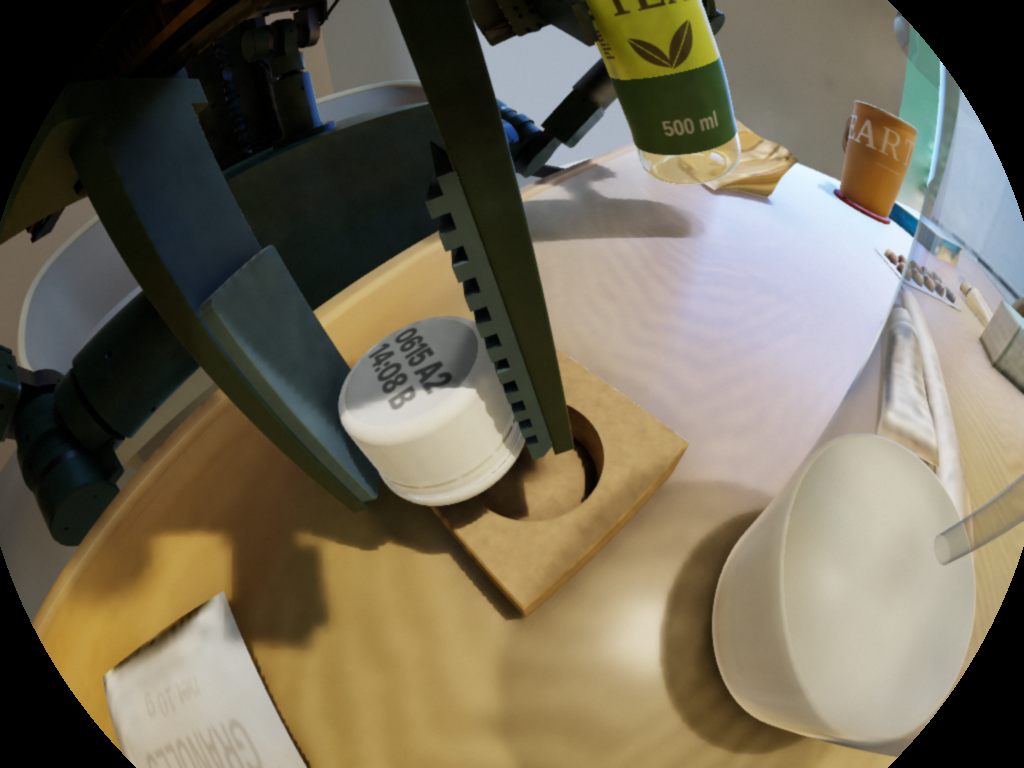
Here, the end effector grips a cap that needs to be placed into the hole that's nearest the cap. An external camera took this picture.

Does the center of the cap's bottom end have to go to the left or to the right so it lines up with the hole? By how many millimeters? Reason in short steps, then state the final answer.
Lower end at (451, 436), hole at (531, 453)
Gap along the axis ≈ 11.9 mm
Pushed straight in, it lands at (462, 465)
Its miss has a component of 70.7 px to the left
Scale that way ≈ 4.44 px/mm
Offset = 70.7 / 4.44 = 15.9 mm
Answer: Right, 15.9 mm
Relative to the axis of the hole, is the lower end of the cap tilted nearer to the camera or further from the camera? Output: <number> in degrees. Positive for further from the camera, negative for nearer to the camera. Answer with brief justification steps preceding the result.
Lower end at (451, 436)
10 mm back along its center line: (431, 403)
If it were straight, that would be at (441, 405)
The difference has a component of 3.7 px further from the camera
At about 4.21 px/mm, that's 3.7 / 4.21 = 0.9 mm
Its tail end leans asin(0.9 / 10) = 5° that way, so its lower end points nearer to the camera
Answer: -5
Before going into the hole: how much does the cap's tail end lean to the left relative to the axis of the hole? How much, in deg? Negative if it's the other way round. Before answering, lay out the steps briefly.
Lower end at (451, 436)
10 mm back along its center line: (431, 403)
If it were straight, that would be at (441, 405)
The difference has a component of 10.1 px to the left
At about 5.46 px/mm, that's 10.1 / 5.46 = 1.8 mm
Its tail end leans asin(1.8 / 10) = 10° that way, so its lower end points to the right
Answer: 10
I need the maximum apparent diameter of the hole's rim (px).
144 px
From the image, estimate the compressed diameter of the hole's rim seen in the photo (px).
123 px
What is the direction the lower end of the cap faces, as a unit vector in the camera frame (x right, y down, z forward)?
[0.26, 0.68, 0.68]
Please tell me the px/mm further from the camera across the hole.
3.8
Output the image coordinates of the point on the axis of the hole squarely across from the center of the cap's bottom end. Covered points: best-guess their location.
(530, 422)
